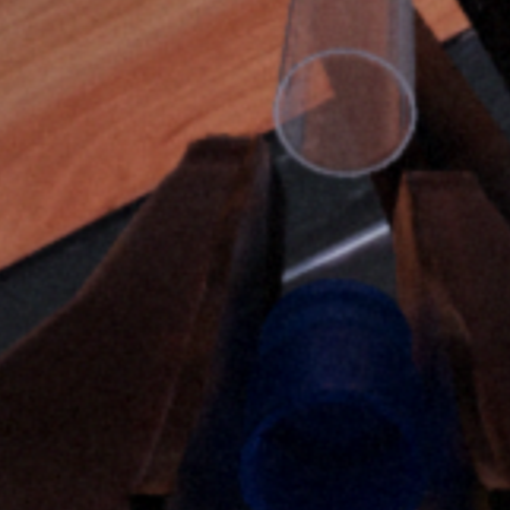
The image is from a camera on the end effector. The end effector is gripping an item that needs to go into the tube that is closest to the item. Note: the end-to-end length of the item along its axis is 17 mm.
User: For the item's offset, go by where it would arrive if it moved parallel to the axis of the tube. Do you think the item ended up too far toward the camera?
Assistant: No

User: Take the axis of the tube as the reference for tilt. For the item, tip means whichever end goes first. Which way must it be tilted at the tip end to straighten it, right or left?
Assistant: right

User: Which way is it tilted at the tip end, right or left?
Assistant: left
